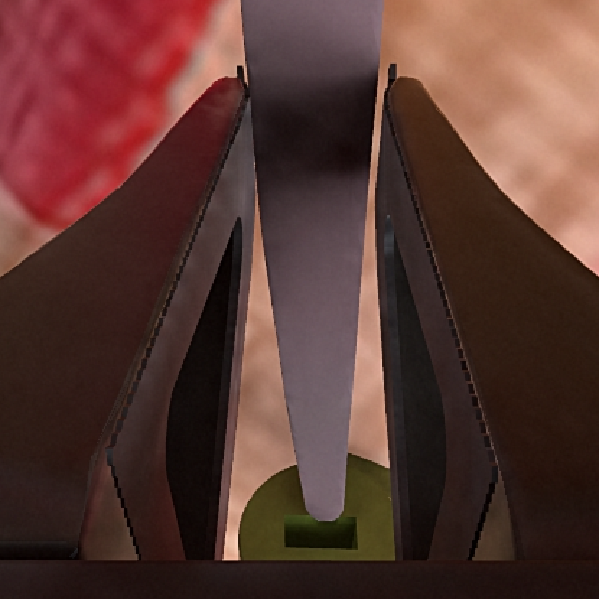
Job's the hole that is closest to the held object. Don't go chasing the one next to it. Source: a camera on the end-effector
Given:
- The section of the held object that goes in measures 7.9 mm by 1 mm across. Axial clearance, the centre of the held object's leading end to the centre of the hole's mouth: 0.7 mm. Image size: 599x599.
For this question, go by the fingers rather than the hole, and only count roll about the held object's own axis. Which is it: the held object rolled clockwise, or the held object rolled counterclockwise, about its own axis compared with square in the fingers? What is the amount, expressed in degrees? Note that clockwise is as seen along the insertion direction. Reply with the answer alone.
1° clockwise
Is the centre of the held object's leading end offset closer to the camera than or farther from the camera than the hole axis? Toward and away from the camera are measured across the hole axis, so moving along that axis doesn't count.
farther
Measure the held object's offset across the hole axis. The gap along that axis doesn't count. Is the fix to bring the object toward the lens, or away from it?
Toward the lens, 1.9 mm.
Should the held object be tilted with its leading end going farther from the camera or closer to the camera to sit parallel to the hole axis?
farther
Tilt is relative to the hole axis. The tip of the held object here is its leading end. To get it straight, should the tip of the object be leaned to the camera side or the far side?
Lean it 8° to the far side.
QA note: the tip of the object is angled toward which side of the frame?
Right
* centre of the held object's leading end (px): [324, 520]
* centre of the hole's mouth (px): [320, 532]
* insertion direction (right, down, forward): [-0.08, 0.76, 0.64]
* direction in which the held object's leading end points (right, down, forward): [-0.02, 0.84, 0.54]
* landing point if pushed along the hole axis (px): [324, 522]
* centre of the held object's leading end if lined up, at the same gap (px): [321, 529]
